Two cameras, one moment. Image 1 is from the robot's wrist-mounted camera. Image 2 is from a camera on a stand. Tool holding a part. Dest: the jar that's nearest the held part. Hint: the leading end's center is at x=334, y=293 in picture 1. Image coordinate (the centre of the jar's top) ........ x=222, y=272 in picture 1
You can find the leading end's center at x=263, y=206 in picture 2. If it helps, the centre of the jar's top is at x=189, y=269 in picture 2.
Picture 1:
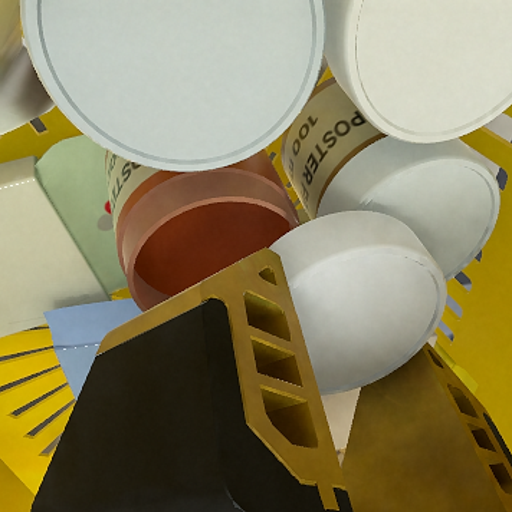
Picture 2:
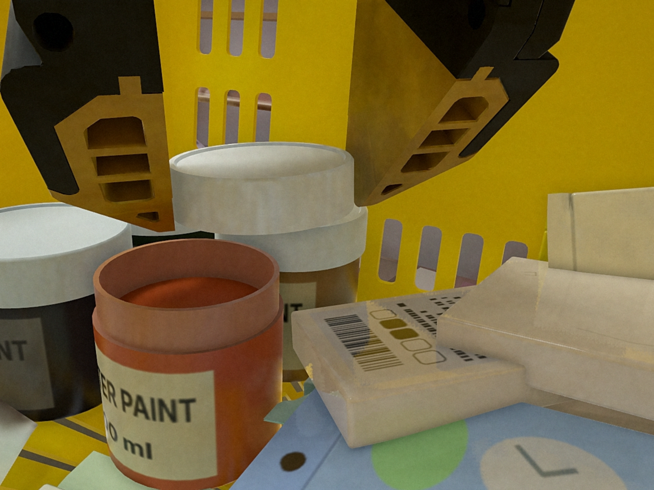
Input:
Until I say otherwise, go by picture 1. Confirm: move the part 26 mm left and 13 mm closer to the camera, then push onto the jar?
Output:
No. Swing the part's tail end 3.3° farther from the camera, pivoting on its leading end. Then make that move, and slide it straight on.
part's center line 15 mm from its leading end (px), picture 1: x=354, y=330
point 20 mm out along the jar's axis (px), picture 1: x=240, y=325
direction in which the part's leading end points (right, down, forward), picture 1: [-0.33, -0.67, 0.66]
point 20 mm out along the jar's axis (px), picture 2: x=186, y=198
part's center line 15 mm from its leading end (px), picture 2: x=261, y=157
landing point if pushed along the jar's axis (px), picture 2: x=263, y=242
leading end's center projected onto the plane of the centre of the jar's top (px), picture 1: x=321, y=266
